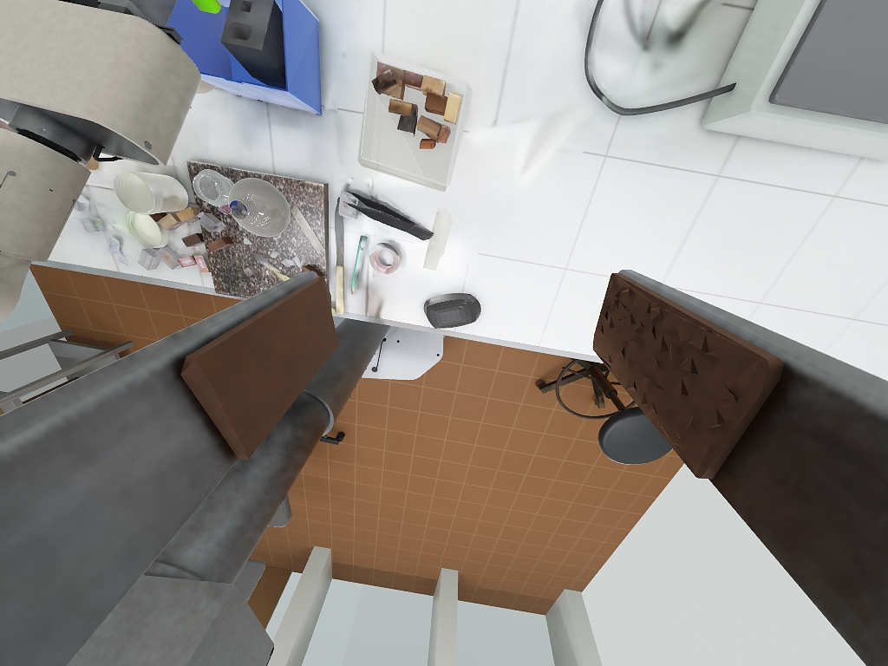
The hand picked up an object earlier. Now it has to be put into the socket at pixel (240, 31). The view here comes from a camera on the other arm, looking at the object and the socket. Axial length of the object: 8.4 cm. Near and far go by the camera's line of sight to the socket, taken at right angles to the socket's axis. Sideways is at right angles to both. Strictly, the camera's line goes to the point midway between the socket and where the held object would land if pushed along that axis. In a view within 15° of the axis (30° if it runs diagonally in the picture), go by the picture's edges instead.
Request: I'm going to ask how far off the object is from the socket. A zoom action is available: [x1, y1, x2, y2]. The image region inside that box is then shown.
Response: [180, 0, 280, 100]
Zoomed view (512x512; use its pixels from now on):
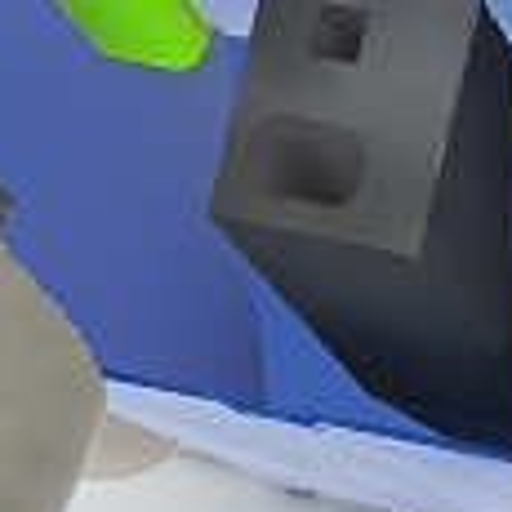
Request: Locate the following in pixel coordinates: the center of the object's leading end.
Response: [158, 36]
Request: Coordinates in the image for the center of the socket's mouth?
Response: [309, 161]
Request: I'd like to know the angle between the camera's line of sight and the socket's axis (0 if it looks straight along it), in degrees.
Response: 55
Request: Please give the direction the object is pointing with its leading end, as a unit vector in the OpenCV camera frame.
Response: [0.11, -0.02, 0.99]
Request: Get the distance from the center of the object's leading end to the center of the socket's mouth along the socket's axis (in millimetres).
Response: 21
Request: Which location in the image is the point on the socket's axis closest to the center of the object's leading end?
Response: [216, 45]
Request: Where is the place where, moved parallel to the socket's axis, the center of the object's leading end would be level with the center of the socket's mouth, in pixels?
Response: [255, 152]
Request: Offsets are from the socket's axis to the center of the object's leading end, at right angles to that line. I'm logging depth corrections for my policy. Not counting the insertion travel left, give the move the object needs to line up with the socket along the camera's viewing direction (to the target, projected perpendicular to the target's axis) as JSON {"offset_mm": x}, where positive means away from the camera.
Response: {"offset_mm": -10}
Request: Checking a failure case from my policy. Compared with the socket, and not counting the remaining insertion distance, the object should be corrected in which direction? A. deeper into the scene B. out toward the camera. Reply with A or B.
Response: B
